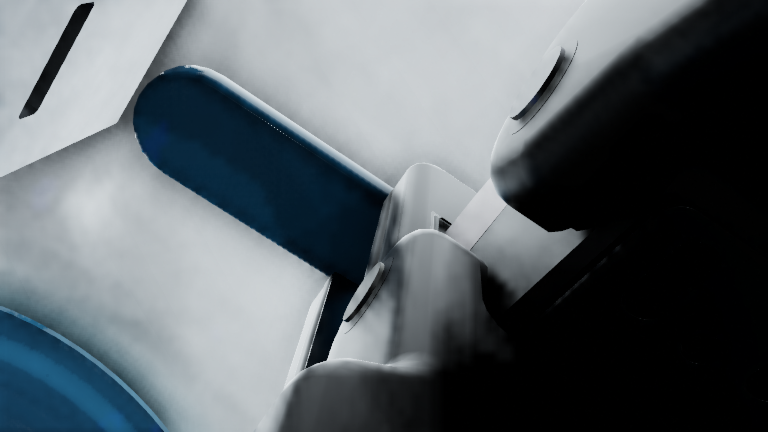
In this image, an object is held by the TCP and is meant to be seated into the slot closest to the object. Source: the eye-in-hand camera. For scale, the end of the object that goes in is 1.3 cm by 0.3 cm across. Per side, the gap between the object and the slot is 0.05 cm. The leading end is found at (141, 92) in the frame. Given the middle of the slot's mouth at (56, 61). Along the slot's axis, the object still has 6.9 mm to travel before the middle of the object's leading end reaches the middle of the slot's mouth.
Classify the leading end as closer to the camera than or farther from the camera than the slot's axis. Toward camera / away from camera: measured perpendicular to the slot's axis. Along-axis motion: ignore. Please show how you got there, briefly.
Leading end at (141, 92), slot at (56, 61)
Gap along the axis ≈ 6.9 mm
Pushed straight in, it lands at (89, 55)
Its miss has a component of 23.2 px farther from the camera
Scale that way ≈ 3.18 px/mm
Offset = 23.2 / 3.18 = 7.3 mm
=> Farther
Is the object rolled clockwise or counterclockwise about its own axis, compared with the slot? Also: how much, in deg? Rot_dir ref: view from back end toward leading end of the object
5° counterclockwise
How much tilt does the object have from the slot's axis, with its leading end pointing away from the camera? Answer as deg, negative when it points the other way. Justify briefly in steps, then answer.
If it were straight, the object would be seen about 76° from end-on
It's seen about 81° from end-on
Its back end leans 81 - 76 = 5° farther from the camera, so its leading end points closer to the camera
=> -5
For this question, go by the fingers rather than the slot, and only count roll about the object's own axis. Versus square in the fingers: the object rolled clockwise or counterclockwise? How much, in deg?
7° counterclockwise
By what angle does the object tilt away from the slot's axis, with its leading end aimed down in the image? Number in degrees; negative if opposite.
2
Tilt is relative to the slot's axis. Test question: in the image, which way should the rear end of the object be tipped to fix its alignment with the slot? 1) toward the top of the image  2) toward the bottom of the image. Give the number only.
2
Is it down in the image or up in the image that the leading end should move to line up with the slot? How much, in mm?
2.4 mm down
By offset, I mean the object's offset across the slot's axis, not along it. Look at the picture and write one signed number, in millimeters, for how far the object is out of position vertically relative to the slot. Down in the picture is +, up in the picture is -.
-2.4 mm
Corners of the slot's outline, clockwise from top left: (77, 4), (96, 1), (36, 113), (16, 120)
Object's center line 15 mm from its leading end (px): (259, 168)
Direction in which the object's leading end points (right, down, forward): [-0.83, -0.54, -0.13]
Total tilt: 5°
